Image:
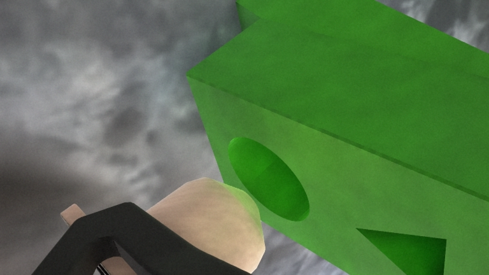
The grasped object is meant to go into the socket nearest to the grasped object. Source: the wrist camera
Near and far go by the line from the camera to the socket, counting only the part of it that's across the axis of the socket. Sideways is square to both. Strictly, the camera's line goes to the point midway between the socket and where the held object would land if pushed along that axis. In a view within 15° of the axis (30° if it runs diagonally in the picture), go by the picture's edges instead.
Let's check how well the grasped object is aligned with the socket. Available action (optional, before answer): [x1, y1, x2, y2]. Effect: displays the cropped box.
[160, 35, 400, 275]
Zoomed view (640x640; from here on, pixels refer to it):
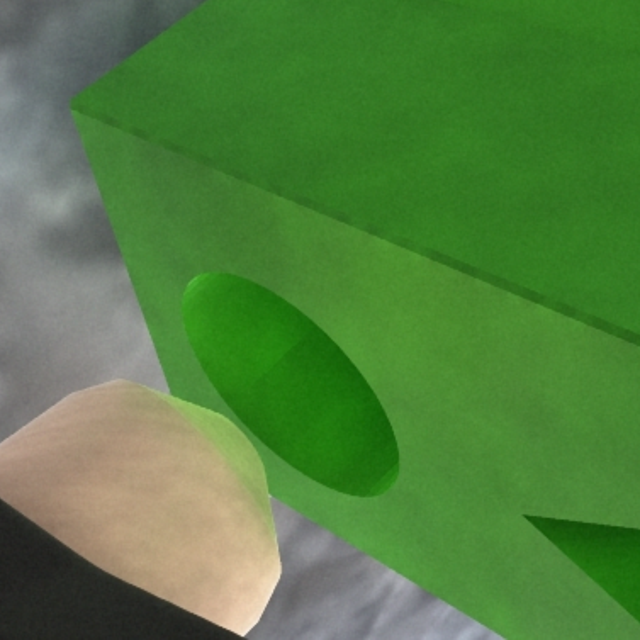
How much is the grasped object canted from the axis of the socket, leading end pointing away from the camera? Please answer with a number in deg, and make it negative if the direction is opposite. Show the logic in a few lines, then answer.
If it were straight, the grasped object would be seen about 68° from end-on
It's seen about 71° from end-on
Its back end leans 71 - 68 = 3° away from the camera, so its leading end points towards the camera
Final answer: -3
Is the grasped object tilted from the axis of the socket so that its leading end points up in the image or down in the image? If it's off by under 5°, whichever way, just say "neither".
neither
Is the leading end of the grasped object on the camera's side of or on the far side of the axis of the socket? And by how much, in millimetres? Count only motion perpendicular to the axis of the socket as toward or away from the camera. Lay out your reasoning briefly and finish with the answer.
Leading end at [235, 446], socket at [285, 387]
Gap along the axis ≈ 10.9 mm
Pushed straight in, it lands at [300, 382]
Its miss has a component of 14.5 px towards the camera
Scale that way ≈ 3.81 px/mm
Offset = 14.5 / 3.81 = 3.8 mm
Final answer: camera's side, 3.8 mm
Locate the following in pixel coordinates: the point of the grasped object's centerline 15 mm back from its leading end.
[129, 534]
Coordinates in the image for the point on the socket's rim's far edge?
[245, 426]
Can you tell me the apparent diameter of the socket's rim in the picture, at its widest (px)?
288 px
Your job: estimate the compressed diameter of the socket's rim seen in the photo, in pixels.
122 px
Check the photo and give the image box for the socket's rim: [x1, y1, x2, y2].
[181, 272, 399, 496]
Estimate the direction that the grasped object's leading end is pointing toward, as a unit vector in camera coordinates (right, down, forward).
[0.73, -0.56, 0.40]
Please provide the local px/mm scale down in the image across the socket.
8.8
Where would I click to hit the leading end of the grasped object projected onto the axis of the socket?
[220, 449]
